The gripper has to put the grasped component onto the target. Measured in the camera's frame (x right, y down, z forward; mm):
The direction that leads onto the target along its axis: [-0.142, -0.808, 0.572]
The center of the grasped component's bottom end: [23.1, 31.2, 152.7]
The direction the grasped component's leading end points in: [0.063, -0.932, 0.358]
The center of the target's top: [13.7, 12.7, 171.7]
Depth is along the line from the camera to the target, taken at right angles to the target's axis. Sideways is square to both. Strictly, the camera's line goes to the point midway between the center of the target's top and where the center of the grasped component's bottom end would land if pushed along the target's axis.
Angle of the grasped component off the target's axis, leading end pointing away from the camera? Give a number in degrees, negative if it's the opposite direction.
-12
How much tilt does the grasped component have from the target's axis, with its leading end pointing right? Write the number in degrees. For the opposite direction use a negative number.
+14
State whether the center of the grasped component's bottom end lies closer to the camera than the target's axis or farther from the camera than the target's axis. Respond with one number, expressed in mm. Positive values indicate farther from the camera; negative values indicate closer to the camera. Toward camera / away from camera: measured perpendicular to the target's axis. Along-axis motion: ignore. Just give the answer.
-3.6
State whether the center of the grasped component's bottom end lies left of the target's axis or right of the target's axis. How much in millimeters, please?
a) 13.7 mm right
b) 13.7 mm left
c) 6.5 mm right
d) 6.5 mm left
c
